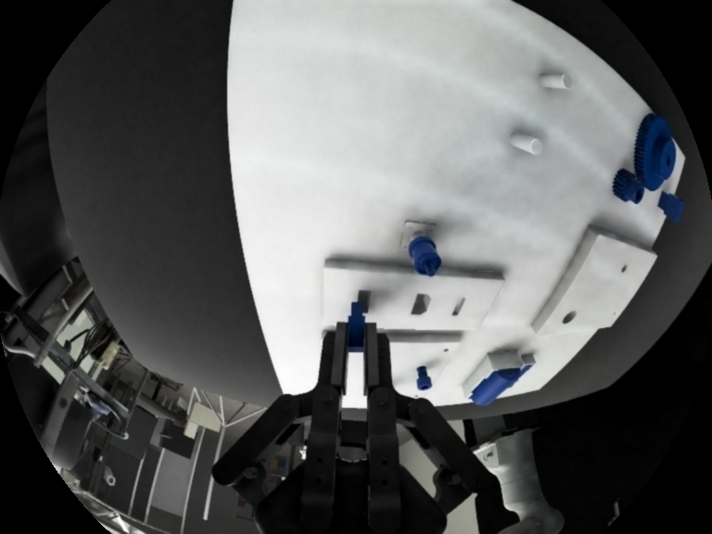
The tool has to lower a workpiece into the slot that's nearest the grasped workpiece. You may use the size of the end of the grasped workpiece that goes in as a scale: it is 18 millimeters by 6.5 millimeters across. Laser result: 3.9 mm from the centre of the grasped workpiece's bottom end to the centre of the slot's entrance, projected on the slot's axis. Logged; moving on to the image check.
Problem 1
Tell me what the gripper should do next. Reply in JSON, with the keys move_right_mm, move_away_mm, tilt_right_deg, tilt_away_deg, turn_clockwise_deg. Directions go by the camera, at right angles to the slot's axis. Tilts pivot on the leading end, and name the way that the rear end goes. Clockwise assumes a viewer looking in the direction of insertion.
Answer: {"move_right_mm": 3.9, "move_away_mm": -2.4, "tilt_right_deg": 1, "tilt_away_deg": -15, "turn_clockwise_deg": 5}
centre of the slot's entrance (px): [363, 302]
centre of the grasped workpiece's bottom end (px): [357, 309]
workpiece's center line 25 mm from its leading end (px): [356, 348]
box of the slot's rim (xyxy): [356, 290, 371, 313]
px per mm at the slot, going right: 1.6
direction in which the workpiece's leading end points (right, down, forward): [0.03, -0.78, 0.62]
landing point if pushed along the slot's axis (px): [357, 305]
